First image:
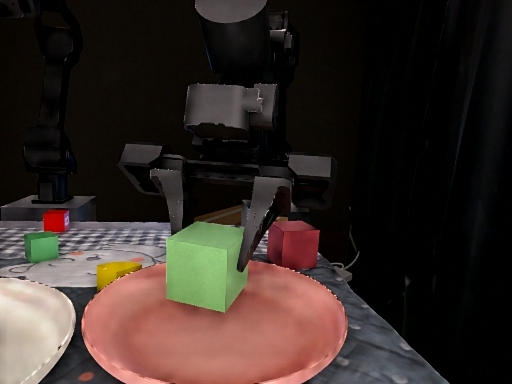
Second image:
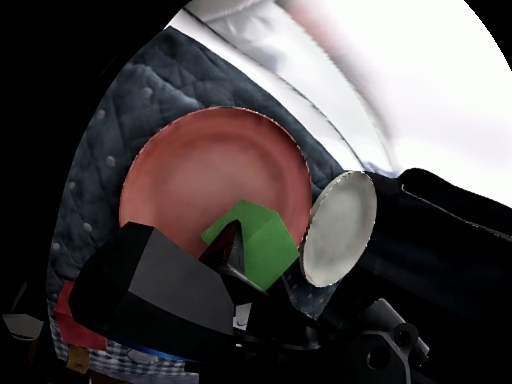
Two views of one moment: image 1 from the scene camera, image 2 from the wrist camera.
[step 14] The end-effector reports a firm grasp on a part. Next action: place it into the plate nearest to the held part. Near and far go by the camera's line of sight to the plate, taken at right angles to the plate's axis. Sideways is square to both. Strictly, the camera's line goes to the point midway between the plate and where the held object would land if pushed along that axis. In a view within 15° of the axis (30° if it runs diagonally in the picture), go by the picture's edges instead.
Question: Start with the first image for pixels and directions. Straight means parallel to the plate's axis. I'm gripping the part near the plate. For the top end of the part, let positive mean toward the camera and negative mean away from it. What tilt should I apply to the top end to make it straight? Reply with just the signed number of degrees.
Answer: -3.9
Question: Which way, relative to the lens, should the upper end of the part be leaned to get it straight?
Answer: Away from the lens
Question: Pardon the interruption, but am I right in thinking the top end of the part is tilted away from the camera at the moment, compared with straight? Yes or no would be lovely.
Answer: No
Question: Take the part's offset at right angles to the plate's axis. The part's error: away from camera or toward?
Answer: Away from the camera.
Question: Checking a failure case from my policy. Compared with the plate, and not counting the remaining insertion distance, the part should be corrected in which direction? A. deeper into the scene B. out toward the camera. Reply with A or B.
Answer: B
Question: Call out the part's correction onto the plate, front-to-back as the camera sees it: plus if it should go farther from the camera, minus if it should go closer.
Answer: -12 mm
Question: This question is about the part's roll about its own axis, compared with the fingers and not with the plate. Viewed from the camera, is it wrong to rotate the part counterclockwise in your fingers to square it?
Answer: No
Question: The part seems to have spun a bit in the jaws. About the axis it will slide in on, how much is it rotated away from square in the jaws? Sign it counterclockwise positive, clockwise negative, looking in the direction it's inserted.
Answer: -8.8°
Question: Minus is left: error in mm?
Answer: -9 mm
